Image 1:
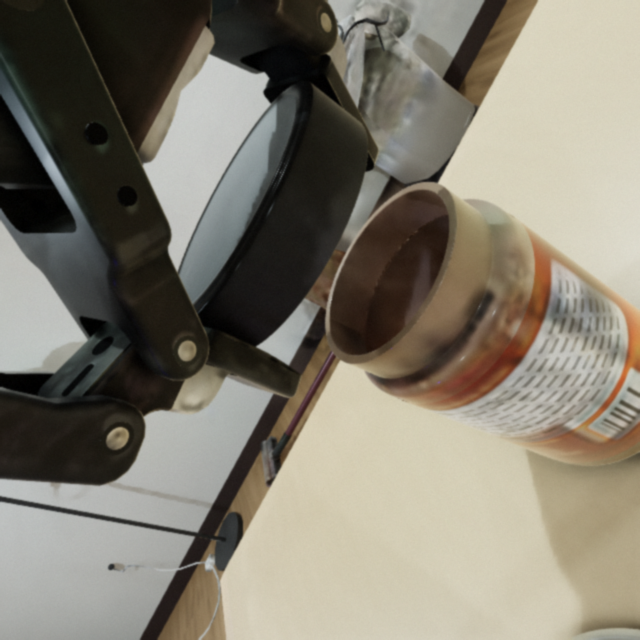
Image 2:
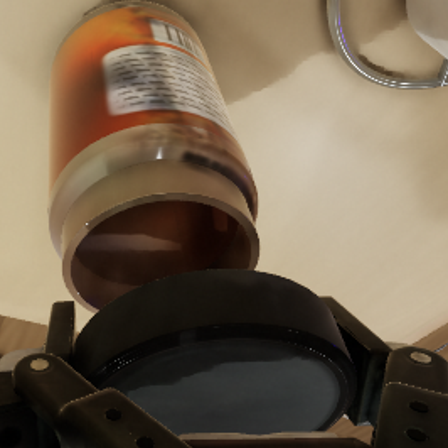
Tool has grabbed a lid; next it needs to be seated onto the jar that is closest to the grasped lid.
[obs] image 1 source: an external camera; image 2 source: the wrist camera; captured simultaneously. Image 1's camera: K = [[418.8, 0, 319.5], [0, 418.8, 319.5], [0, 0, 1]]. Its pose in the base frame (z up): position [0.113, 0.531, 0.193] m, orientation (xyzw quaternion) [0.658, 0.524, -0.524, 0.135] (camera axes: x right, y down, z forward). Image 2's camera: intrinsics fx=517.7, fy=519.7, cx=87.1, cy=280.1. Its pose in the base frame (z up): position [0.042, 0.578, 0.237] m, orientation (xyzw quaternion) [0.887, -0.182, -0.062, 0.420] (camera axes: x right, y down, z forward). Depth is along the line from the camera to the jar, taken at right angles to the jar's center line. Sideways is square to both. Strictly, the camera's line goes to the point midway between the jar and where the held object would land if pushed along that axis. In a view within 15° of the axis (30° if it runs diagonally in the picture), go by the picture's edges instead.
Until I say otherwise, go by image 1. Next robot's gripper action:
Tilt the lid's tail end 2.8° down in the image and 2.9° farther from the camera, pivoting on its leading end. Shift the lid 5 mm up in the image and 5 mm farther from the camera. Then guide it straight on.
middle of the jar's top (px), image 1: [379, 271]
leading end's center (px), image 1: [282, 235]
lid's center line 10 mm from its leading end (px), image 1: [252, 218]
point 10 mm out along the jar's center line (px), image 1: [356, 258]
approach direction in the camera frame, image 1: [0.83, 0.37, 0.41]
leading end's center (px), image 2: [200, 359]
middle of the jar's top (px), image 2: [160, 268]
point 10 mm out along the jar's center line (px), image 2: [164, 292]
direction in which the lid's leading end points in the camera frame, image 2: [-0.02, -0.72, 0.69]
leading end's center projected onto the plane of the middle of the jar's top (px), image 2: [179, 262]
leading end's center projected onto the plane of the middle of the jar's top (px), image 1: [379, 287]

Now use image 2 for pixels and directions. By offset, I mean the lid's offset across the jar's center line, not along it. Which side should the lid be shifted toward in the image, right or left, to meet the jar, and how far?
Left, 7 mm
